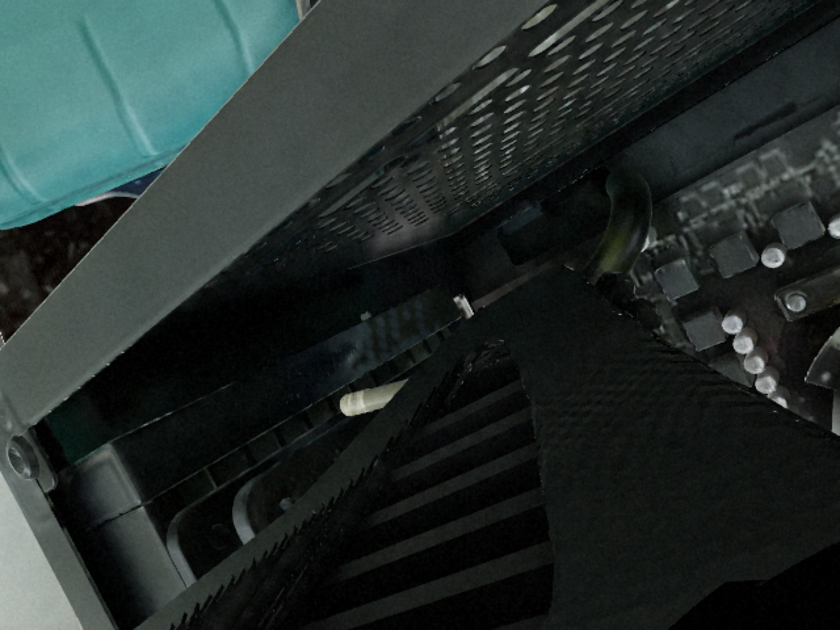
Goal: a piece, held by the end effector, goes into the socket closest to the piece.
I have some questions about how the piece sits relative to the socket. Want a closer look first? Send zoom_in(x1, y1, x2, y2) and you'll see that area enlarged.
zoom_in(160, 310, 460, 610)
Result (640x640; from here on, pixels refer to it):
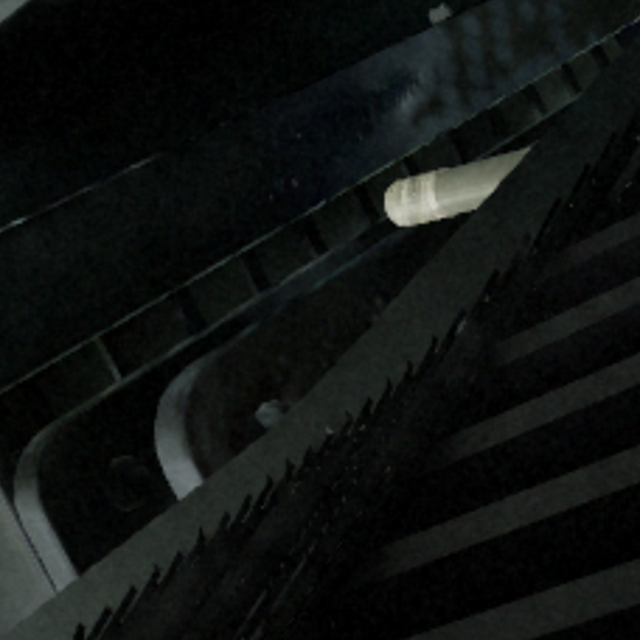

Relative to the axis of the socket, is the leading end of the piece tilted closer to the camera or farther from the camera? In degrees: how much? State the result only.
farther, 12°

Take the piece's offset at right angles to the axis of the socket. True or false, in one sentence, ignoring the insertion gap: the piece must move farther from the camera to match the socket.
False, it must not move farther from the camera.

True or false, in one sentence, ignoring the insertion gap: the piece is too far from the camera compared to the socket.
True, it is too far from the camera.

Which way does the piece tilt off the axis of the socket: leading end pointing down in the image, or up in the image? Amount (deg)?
up, 8°

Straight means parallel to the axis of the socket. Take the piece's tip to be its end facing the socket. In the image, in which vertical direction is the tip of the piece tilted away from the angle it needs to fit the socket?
Up

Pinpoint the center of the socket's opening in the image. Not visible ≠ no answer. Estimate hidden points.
(276, 430)

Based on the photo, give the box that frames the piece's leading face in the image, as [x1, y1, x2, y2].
[381, 180, 420, 226]

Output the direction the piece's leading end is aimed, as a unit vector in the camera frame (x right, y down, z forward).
[-0.61, 0.23, 0.75]

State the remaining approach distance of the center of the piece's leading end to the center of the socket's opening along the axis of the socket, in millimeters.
11.1 mm

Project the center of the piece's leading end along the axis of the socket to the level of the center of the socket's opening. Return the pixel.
(310, 247)
